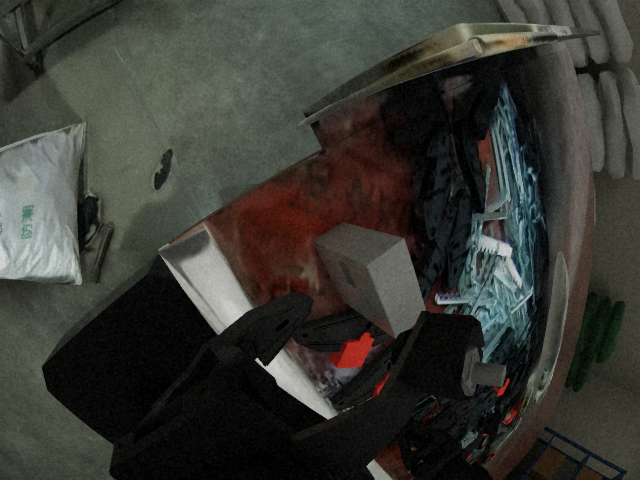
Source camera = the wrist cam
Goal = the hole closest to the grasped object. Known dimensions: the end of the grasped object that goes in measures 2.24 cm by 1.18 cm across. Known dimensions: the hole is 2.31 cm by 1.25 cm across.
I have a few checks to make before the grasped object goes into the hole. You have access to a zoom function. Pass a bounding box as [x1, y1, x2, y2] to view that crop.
[240, 230, 410, 400]
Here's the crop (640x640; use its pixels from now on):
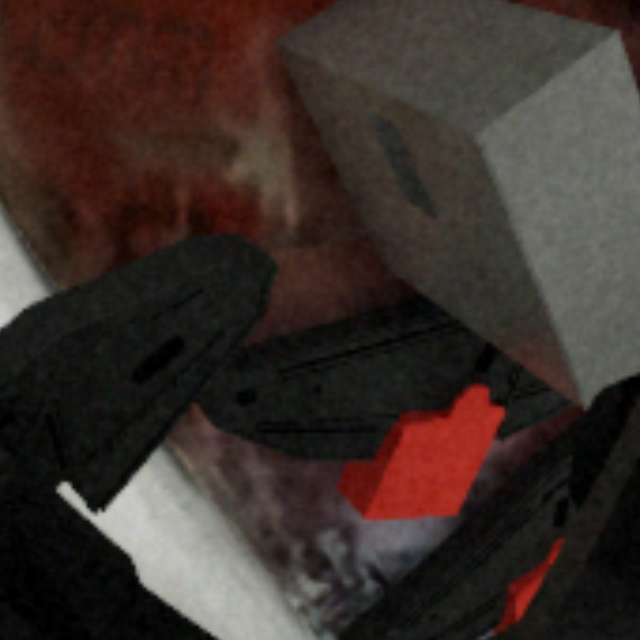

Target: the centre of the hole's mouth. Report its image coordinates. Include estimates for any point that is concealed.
[401, 163]

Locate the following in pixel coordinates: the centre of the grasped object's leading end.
[259, 249]

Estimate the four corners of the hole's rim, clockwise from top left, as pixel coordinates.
[363, 107], [395, 123], [438, 219], [406, 199]

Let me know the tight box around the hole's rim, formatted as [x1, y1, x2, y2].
[363, 107, 438, 219]

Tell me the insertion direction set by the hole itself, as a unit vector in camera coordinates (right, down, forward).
[0.81, -0.51, 0.28]

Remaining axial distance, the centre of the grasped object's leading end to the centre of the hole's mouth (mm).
31.5 mm

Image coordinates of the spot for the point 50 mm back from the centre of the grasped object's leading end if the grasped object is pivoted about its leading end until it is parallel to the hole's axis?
[39, 393]

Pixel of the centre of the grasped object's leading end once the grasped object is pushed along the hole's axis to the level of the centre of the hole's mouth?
[390, 160]

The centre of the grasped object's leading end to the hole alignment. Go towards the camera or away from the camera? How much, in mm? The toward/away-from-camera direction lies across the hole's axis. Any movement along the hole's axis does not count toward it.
Hard to tell from this view: somewhere between 9.0 mm towards and 2.0 mm away. A closer look or another angle would help.

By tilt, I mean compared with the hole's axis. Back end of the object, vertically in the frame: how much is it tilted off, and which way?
7°, down

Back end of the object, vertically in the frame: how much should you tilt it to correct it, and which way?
7°, up

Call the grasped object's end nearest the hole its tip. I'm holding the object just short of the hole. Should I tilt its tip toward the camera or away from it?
Toward the camera.

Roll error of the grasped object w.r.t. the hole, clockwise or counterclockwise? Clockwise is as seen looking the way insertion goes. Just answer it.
clockwise
